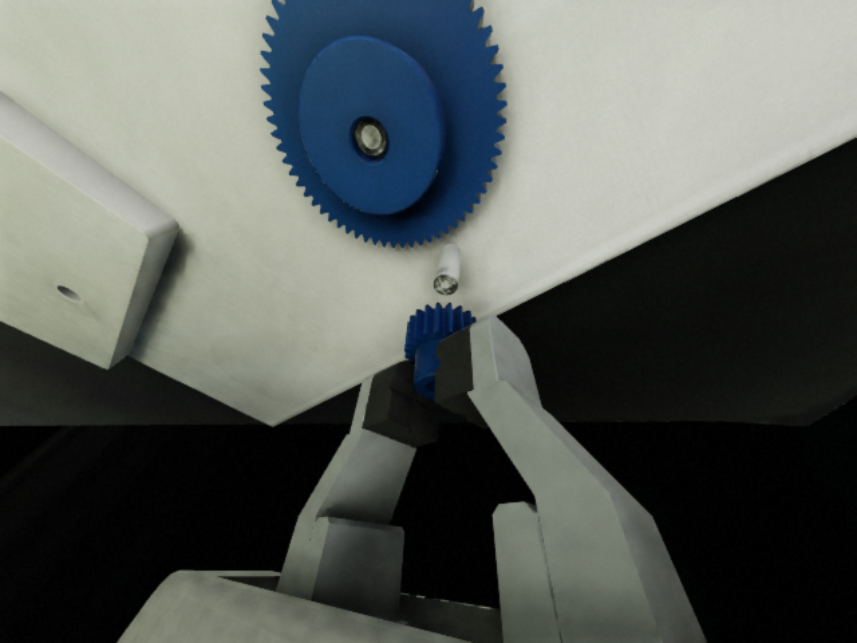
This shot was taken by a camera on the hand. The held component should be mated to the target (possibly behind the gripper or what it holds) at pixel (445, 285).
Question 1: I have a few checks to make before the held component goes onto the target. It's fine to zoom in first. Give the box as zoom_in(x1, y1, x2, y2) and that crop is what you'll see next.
zoom_in(360, 240, 500, 380)
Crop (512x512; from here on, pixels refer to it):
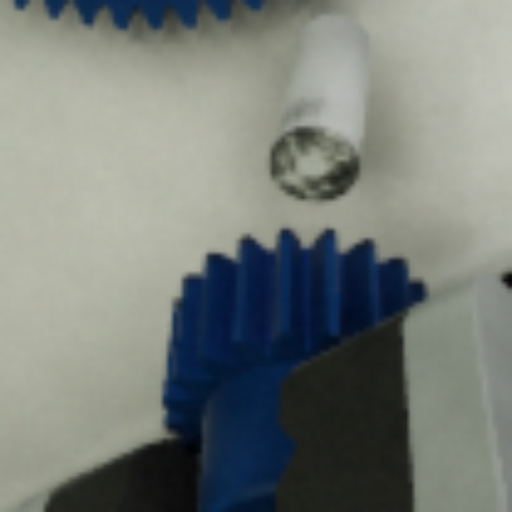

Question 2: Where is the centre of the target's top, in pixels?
(313, 168)

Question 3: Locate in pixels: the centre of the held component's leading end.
(301, 318)

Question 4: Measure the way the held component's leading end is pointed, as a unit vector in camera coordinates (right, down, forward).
[0.03, -0.75, 0.66]

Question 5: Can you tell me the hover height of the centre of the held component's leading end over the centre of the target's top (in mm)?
8.9 mm

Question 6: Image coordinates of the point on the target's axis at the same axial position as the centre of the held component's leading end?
(302, 231)

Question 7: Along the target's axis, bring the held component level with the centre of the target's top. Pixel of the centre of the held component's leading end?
(311, 253)

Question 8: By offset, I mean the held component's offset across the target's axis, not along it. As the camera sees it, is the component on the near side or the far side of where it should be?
the far side

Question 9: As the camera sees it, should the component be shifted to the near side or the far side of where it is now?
the near side

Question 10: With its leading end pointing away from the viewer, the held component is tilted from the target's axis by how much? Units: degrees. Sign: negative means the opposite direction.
-6.2

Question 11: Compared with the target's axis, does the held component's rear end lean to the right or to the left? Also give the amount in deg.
Right, 6.7°
